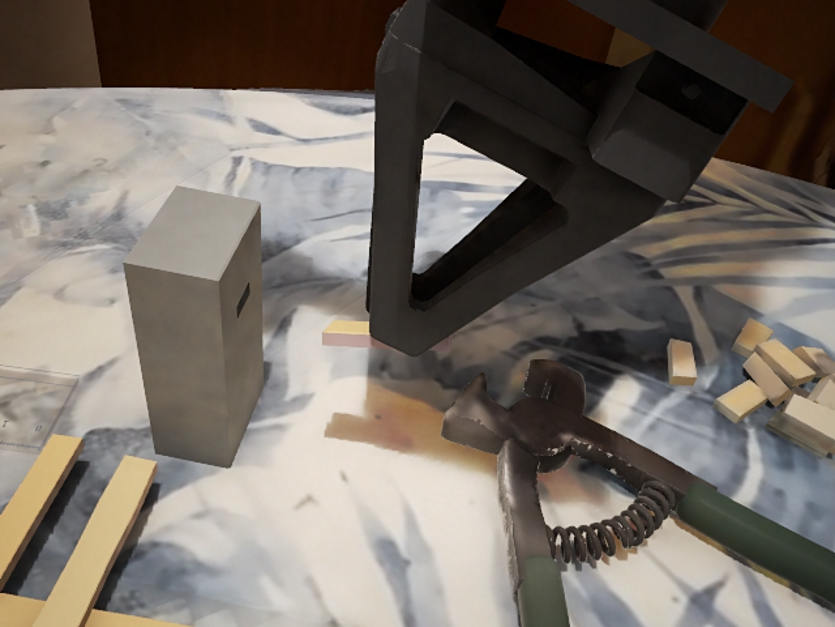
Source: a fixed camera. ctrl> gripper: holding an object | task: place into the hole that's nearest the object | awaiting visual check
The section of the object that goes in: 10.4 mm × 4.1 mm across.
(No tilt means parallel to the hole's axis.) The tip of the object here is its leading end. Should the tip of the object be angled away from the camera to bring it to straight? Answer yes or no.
no

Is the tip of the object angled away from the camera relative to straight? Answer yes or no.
yes

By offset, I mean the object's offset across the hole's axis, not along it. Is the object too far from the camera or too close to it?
Too far from the camera, by 4.8 mm.

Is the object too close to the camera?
No.

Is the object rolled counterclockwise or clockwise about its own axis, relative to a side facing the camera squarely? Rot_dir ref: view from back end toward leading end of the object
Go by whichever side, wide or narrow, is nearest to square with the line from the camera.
counterclockwise

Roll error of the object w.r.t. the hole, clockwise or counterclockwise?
clockwise

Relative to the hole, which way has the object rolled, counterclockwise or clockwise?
clockwise

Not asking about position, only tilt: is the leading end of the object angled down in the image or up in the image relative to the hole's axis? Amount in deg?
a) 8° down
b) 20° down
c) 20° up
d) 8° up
a

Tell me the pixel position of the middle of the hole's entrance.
(243, 299)

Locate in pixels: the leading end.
(325, 332)

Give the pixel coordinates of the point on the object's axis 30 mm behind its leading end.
(434, 337)

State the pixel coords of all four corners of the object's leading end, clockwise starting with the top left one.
(329, 319), (330, 333), (321, 345), (321, 331)

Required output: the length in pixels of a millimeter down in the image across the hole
3.7

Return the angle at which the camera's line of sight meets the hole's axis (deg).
76°

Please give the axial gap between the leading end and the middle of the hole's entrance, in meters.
0.0229 m

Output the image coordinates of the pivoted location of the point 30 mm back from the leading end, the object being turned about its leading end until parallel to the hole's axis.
(433, 353)

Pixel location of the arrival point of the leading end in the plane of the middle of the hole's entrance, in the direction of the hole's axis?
(244, 316)
